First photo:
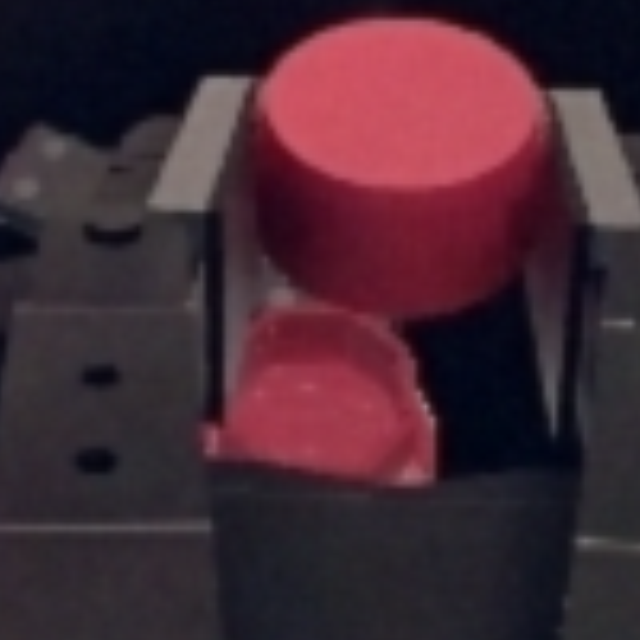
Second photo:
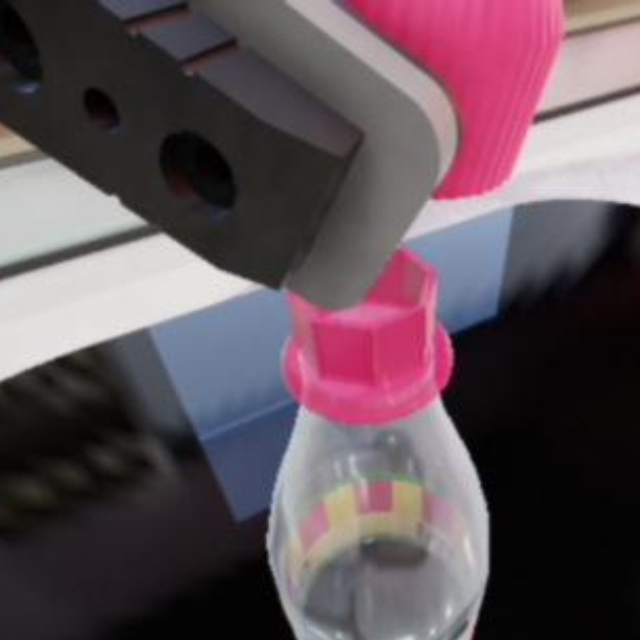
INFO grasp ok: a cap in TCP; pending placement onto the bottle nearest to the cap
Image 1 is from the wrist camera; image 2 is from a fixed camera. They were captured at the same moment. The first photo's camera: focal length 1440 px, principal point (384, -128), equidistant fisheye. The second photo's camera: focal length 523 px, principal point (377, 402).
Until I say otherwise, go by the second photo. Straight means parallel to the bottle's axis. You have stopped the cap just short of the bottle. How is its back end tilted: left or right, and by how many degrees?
Right, 12°
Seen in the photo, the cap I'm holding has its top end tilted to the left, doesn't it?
No
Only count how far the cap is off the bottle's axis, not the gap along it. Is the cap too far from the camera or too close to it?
Too close to the camera, by 9.3 mm.
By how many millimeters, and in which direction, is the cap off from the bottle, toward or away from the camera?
9.3 mm toward the camera
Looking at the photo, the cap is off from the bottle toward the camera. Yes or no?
Yes
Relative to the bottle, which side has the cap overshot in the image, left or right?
Right
